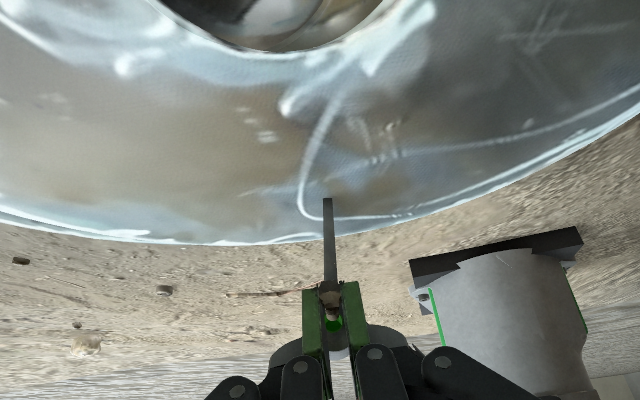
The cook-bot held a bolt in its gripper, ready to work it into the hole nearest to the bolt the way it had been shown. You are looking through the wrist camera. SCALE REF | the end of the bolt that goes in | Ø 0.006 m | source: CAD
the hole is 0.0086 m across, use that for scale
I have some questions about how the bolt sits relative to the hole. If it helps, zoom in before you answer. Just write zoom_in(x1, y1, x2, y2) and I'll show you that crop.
zoom_in(290, 260, 390, 360)
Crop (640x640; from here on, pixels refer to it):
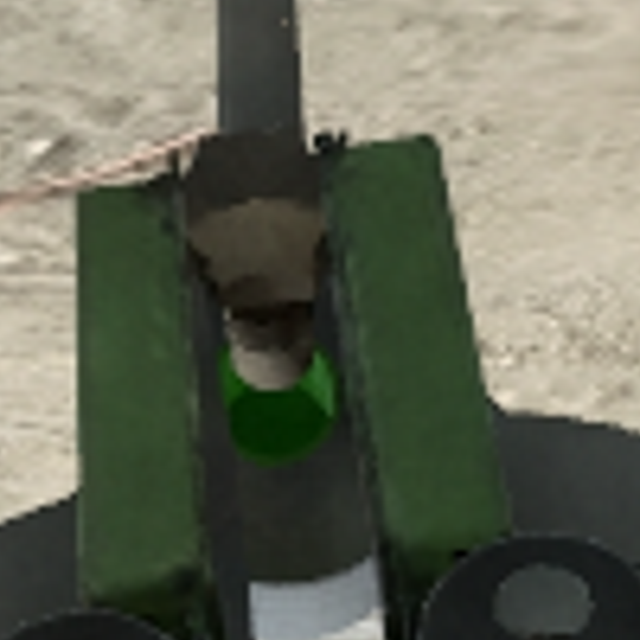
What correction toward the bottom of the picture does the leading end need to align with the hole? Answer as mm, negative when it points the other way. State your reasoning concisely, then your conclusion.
Leading end at (273, 351), hole at (272, 394)
Gap along the axis ≈ 2.6 mm
Pushed straight in, it lands at (274, 360)
Its miss has a component of 33.8 px toward the top of the picture
Scale that way ≈ 14.34 px/mm
Offset = 33.8 / 14.34 = 2.4 mm
Answer: 2.4
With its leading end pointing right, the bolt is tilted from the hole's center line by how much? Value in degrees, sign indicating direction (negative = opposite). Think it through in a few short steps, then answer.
Leading end at (273, 351)
20 mm back along its center line: (259, 233)
If it were straight, that would be at (268, 276)
The difference has a component of 8.4 px left
At about 15.66 px/mm, that's 8.4 / 15.66 = 0.5 mm
Its rear end leans asin(0.5 / 20) = 1° that way, so its leading end points right
Answer: 1
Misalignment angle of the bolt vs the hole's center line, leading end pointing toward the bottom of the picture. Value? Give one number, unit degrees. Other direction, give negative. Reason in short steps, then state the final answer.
Leading end at (273, 351)
20 mm back along its center line: (259, 233)
If it were straight, that would be at (268, 276)
The difference has a component of 44.5 px toward the top of the picture
At about 15.61 px/mm, that's 44.5 / 15.61 = 2.9 mm
Its rear end leans asin(2.9 / 20) = 8° that way, so its leading end points toward the bottom of the picture
Answer: 8
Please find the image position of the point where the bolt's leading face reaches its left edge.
(231, 352)
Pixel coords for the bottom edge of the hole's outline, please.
(273, 457)
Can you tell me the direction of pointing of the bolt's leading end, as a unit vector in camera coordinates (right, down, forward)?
[0.07, 0.62, 0.78]
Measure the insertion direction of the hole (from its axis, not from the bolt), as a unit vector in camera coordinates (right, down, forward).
[0.05, 0.50, 0.87]
